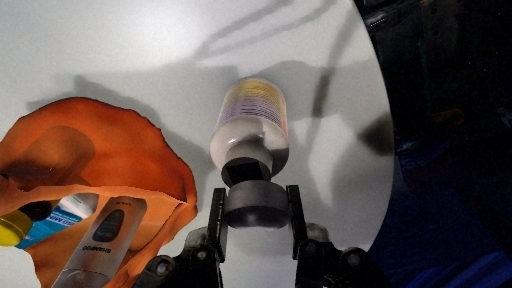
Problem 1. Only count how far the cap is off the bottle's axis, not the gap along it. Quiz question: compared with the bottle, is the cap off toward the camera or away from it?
Away from it
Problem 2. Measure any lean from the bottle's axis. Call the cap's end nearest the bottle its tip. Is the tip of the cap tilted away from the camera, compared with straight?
No
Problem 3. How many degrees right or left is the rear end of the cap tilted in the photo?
4° right.
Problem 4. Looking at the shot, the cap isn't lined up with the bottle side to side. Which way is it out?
Right
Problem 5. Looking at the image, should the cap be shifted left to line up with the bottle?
Yes
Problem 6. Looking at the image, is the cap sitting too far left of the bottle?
No
